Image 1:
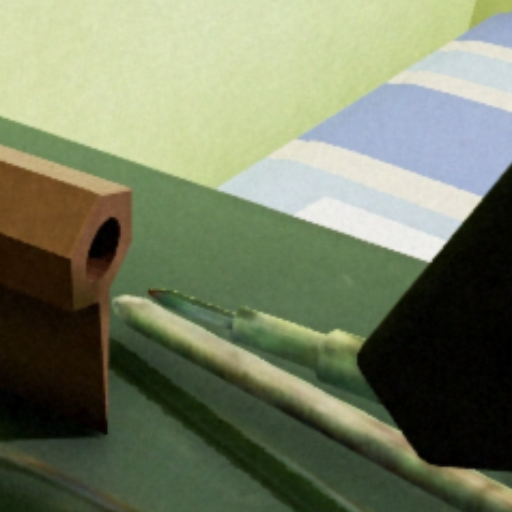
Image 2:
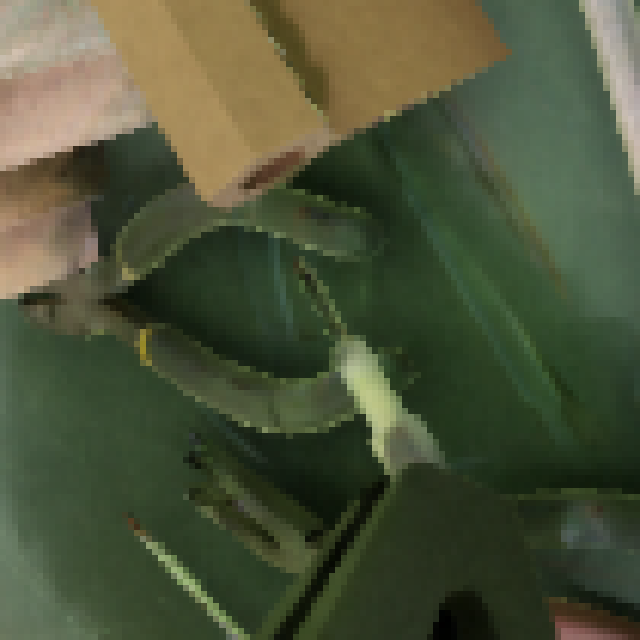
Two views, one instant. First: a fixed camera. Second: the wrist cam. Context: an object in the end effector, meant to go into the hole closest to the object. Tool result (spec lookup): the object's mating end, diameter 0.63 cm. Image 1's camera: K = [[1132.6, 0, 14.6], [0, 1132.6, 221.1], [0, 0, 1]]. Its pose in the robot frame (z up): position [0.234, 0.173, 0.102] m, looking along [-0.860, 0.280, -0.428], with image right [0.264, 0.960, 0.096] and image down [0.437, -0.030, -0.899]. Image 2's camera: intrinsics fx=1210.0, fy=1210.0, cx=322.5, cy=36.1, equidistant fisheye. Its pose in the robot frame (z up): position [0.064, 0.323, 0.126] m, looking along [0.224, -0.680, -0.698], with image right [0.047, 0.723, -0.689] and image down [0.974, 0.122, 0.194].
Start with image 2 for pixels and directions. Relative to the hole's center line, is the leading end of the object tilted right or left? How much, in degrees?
right, 2°
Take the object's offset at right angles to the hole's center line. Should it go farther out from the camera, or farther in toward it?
Farther in toward the camera, 4.3 mm.
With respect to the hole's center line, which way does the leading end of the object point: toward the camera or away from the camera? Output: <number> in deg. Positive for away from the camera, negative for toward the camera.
0
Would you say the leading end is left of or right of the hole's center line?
left
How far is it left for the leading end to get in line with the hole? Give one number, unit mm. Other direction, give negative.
-3.0
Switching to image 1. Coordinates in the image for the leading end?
[149, 291]
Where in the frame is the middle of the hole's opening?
[103, 249]
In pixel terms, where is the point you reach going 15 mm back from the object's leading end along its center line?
[261, 331]
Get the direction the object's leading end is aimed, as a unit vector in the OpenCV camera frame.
[-0.83, -0.29, 0.48]
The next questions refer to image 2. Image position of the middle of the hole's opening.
[272, 170]
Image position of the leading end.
[295, 258]
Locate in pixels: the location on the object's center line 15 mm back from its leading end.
[358, 368]
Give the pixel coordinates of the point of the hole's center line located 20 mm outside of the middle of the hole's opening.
[363, 317]
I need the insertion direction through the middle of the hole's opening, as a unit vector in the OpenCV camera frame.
[-0.52, -0.81, 0.29]
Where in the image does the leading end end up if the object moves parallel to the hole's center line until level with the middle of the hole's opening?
[254, 190]
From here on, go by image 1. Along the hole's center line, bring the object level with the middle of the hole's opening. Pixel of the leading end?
[83, 266]
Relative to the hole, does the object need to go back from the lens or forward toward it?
Back from the lens, 4.3 mm.
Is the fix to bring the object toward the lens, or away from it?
Away from the lens, 4.3 mm.
